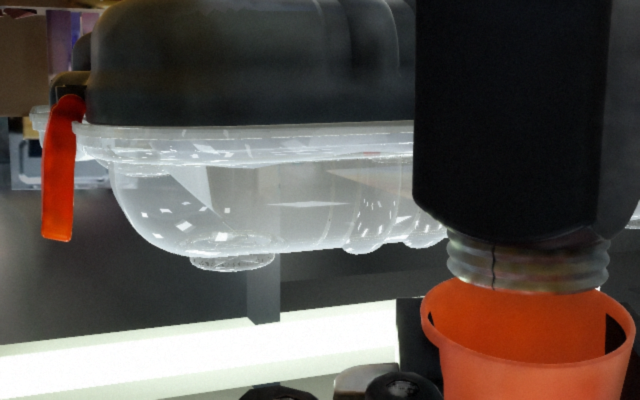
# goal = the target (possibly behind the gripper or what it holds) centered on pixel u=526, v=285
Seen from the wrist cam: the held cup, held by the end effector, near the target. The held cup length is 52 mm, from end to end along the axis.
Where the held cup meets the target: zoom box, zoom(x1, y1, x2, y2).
zoom(320, 80, 640, 400)
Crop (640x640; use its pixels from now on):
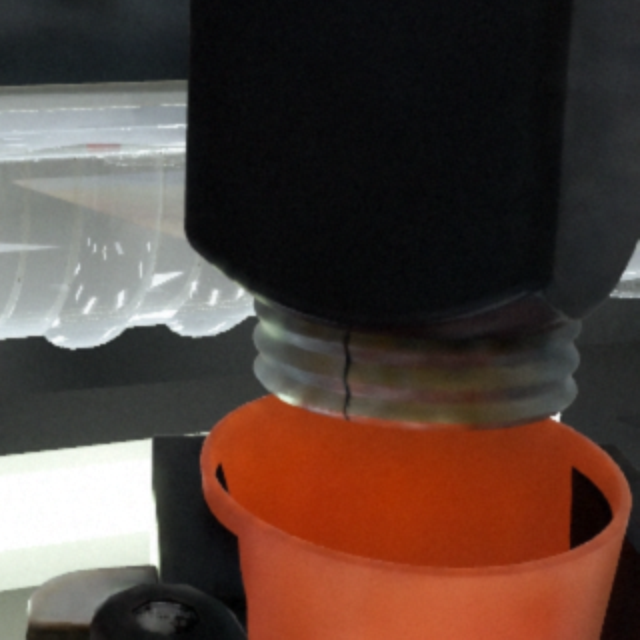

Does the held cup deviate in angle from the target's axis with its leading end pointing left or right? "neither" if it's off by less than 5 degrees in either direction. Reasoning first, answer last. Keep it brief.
Leading end at (409, 460)
10 mm back along its center line: (403, 551)
If it were straight, that would be at (404, 557)
The difference has a component of 1.3 px left
At about 10.49 px/mm, that's 1.3 / 10.49 = 0.1 mm
Its tail end leans asin(0.1 / 10) = 1° that way, so its leading end points right
So: neither

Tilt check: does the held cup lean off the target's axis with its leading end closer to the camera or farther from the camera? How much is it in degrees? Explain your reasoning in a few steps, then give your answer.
Leading end at (409, 460)
10 mm back along its center line: (403, 551)
If it were straight, that would be at (404, 557)
The difference has a component of 5.2 px farther from the camera
At about 3.63 px/mm, that's 5.2 / 3.63 = 1.4 mm
Its tail end leans asin(1.4 / 10) = 8° that way, so its leading end points closer to the camera
So: 8 degrees closer

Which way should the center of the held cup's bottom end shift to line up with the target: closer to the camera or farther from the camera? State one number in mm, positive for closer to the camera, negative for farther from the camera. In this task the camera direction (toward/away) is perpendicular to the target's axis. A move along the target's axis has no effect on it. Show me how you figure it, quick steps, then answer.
Leading end at (409, 460), target at (412, 411)
Gap along the axis ≈ 4.0 mm
Pushed straight on, it lands at (411, 420)
Its miss has a component of 8.7 px closer to the camera
Scale that way ≈ 2.77 px/mm
Offset = 8.7 / 2.77 = 3.1 mm
So: -3.1

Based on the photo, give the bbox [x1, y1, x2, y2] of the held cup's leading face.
[201, 378, 631, 565]

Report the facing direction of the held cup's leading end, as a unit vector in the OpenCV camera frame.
[-0.03, -0.95, -0.30]

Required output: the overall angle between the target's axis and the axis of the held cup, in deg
8
